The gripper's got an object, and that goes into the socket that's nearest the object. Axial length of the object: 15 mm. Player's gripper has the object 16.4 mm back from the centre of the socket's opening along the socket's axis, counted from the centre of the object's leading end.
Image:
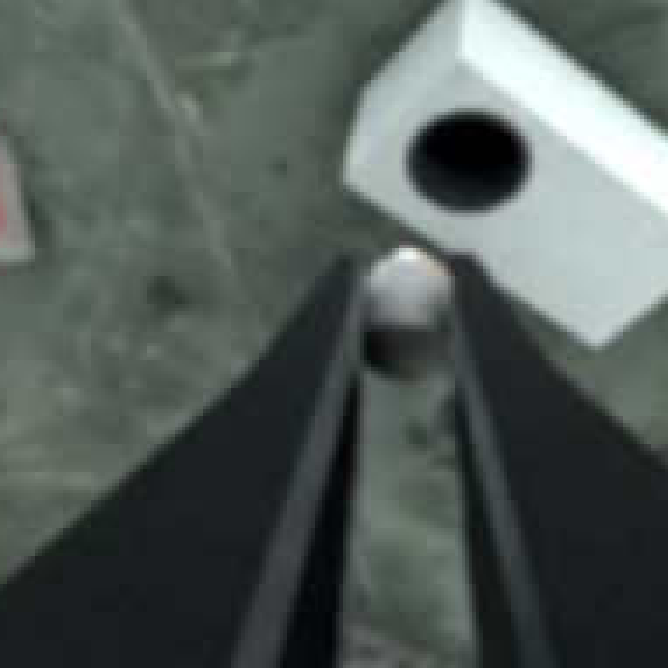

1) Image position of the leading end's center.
(409, 270)
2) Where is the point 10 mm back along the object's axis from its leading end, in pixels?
(403, 323)
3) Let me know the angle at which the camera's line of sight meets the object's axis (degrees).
43°
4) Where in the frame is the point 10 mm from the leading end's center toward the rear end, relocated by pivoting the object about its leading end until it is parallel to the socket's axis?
(402, 322)
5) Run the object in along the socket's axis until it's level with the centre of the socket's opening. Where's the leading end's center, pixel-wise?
(419, 200)
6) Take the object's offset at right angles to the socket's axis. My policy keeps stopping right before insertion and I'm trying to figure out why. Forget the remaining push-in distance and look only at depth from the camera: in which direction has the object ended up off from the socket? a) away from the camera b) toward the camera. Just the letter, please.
a
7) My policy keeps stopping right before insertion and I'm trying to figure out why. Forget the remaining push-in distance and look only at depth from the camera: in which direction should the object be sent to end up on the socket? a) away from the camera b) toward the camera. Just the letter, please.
b
